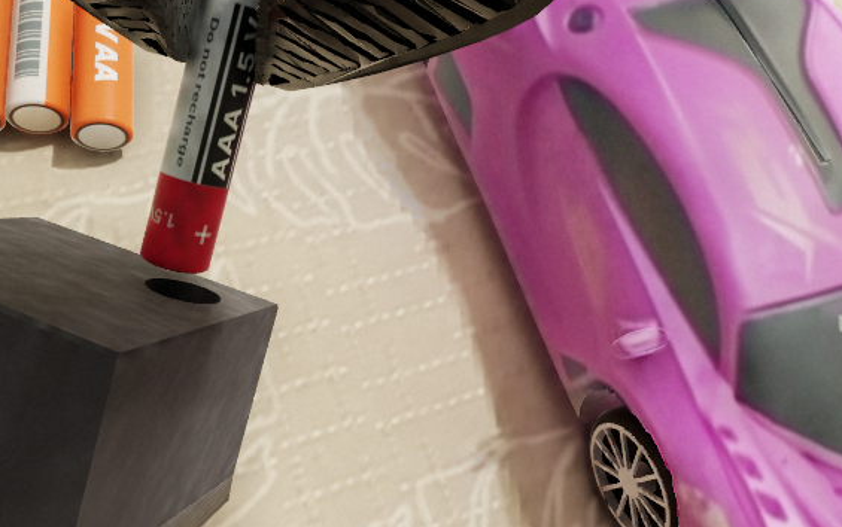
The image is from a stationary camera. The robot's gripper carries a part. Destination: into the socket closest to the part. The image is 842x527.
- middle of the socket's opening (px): [183, 290]
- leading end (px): [172, 270]
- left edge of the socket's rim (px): [144, 281]
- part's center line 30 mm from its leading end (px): [221, 70]
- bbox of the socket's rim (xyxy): [144, 278, 221, 304]
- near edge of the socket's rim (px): [181, 300]
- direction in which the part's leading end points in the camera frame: [-0.26, 0.95, 0.15]
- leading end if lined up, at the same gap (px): [188, 268]
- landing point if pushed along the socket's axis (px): [166, 294]
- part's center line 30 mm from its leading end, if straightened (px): [222, 70]

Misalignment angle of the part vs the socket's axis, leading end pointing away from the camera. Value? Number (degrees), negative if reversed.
1.0

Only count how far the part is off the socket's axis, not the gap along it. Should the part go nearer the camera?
No

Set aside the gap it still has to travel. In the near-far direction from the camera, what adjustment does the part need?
Move it farther from the camera.

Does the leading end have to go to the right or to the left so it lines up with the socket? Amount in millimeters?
right, 2.3 mm

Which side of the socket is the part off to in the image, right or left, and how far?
Left, 2.3 mm
